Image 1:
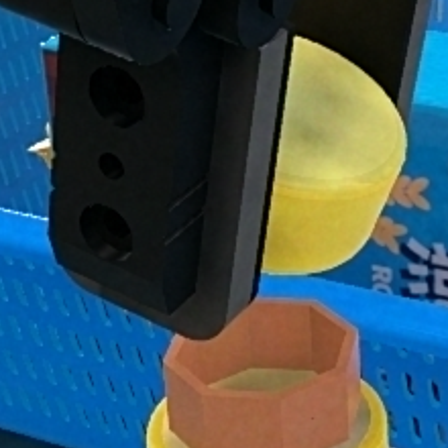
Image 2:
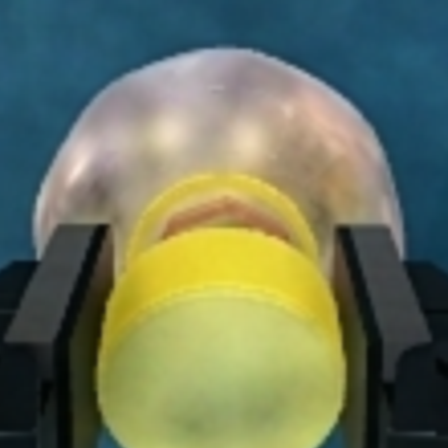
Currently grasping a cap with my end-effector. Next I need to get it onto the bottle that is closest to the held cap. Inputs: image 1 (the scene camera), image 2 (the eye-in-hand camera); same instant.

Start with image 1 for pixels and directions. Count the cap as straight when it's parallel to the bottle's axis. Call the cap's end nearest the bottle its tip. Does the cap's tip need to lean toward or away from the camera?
It needs to lean toward the camera.
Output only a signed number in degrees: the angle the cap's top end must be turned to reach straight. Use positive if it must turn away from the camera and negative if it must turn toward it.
14
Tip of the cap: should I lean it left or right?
Right.
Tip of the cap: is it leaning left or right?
Left.
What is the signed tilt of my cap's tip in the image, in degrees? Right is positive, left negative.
-20°
